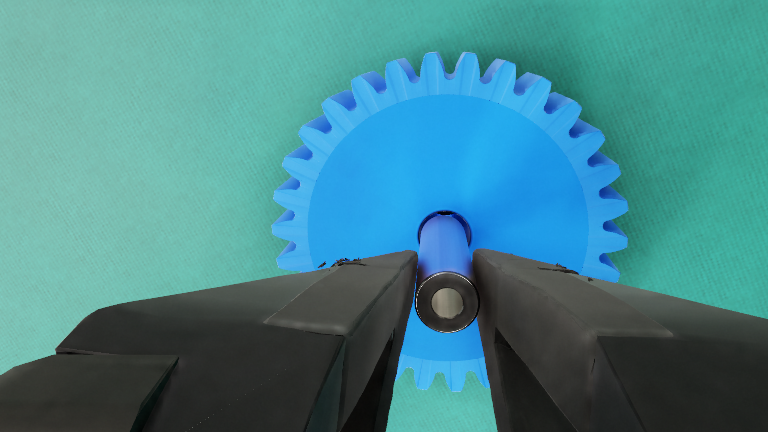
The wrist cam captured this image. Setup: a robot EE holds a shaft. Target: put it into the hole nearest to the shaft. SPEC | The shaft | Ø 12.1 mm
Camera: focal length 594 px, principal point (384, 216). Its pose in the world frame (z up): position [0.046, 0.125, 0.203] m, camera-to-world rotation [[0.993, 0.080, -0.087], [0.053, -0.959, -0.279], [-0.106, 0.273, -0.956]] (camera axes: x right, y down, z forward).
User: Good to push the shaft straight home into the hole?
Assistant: Not yet. Tilt the shaft's back end 5° away from the viewer, pivoting on its leading end. Then push it straight in.
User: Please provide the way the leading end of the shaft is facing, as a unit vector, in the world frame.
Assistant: [-0.02, -0.08, -1.00]
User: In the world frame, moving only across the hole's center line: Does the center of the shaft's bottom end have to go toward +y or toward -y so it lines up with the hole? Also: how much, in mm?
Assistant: -y, 0.4 mm
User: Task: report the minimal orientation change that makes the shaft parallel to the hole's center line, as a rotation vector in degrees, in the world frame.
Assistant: [5, -1, 0]
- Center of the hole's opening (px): (444, 236)
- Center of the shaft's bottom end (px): (443, 236)
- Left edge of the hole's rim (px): (419, 235)
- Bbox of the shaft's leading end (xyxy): [420, 215, 465, 258]
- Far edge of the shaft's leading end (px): (442, 258)
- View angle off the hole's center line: 18°
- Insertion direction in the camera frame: [0.11, -0.27, 0.96]
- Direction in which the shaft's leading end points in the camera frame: [0.08, -0.19, 0.98]
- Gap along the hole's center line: 1.8 mm
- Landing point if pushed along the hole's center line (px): (443, 234)
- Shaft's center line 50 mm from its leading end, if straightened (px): (440, 316)
